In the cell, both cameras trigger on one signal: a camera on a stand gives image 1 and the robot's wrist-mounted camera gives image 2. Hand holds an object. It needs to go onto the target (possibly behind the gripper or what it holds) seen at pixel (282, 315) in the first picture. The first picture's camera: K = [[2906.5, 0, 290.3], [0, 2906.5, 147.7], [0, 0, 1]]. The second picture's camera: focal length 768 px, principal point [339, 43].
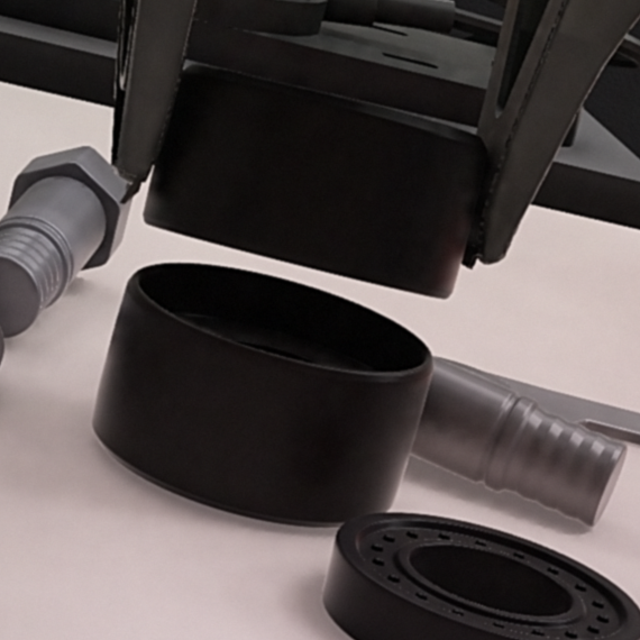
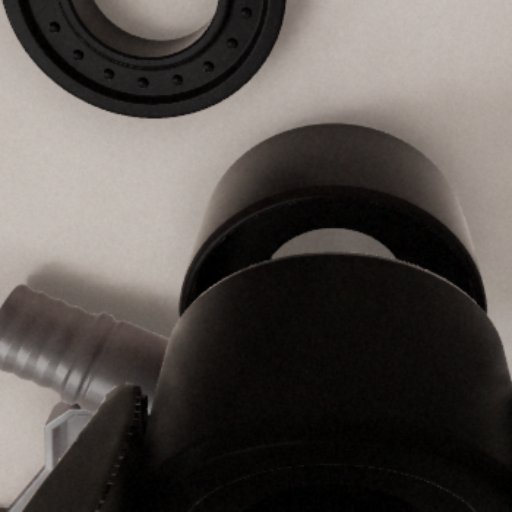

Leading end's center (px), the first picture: [295, 261]
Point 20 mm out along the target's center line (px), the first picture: [320, 181]
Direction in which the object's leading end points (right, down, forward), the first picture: [-0.24, 0.97, -0.02]
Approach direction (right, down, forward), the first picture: [-0.26, 0.95, 0.19]
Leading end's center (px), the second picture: [335, 367]
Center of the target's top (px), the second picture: [333, 327]
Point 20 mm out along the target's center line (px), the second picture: [332, 440]
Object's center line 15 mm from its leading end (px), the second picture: [333, 479]
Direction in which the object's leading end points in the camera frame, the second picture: [0.01, -0.52, 0.86]
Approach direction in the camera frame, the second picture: [0.00, -0.32, 0.95]
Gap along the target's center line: 8 mm
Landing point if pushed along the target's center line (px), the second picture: [335, 327]
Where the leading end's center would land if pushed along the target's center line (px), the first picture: [280, 315]
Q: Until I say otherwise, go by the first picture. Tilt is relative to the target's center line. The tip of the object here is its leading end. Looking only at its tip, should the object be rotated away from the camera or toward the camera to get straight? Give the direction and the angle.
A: Away from the camera, 12°
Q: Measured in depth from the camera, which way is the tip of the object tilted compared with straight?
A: Toward the camera
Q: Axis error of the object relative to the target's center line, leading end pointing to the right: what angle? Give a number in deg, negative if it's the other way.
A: 1
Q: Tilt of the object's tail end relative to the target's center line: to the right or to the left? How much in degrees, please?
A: Left, 1°
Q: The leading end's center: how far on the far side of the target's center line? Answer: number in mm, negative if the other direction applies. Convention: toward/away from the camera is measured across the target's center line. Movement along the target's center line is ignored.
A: 0
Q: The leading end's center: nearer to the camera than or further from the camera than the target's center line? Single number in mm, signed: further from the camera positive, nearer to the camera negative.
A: 0
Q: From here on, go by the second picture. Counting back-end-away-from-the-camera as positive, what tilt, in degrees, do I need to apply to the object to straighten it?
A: -12 degrees
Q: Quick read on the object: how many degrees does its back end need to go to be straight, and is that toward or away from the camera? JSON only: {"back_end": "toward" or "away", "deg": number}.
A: {"back_end": "toward", "deg": 12}
